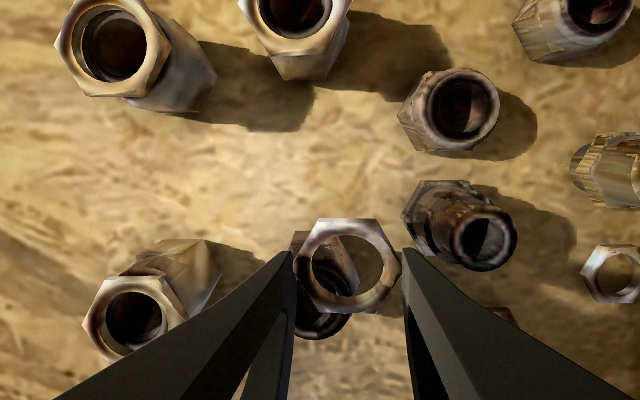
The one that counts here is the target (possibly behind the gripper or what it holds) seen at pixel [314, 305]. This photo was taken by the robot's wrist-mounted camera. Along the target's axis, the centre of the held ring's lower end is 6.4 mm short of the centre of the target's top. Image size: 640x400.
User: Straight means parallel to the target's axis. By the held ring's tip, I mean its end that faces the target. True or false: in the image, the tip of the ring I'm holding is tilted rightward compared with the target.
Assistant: True
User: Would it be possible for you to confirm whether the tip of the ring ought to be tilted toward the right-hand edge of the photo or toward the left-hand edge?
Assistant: It ought to be tilted toward the left-hand edge.
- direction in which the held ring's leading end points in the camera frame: [0.08, -0.26, 0.96]
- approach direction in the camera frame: [-0.01, -0.12, 0.99]
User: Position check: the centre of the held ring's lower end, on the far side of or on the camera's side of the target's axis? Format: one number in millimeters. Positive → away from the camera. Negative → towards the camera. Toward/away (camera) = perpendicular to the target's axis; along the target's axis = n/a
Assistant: -12.9
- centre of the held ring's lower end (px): (347, 263)
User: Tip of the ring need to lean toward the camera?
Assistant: No
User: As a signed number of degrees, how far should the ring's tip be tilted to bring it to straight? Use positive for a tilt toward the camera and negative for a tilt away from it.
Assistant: -7.5°
